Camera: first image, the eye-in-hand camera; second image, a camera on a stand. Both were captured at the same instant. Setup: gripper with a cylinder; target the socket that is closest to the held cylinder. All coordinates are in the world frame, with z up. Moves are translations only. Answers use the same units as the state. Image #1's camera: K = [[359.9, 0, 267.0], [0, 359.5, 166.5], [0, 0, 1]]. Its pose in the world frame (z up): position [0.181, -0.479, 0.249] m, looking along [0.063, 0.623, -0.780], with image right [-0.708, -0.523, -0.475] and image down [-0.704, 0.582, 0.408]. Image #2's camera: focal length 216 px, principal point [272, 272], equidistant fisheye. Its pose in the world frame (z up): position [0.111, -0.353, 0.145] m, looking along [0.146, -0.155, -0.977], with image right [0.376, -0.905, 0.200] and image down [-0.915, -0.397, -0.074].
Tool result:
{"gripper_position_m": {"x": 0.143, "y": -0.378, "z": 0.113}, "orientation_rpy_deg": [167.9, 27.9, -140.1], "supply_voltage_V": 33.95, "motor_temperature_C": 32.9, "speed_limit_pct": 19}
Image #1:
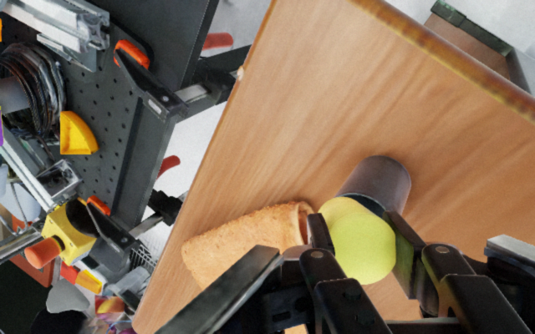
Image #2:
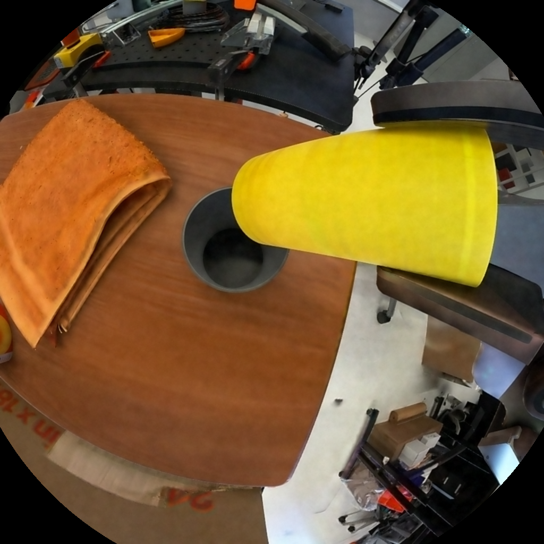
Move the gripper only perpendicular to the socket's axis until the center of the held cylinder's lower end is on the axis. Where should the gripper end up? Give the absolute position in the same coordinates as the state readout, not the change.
{"x": 0.132, "y": -0.372, "z": 0.113}

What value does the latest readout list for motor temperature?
32.9 C
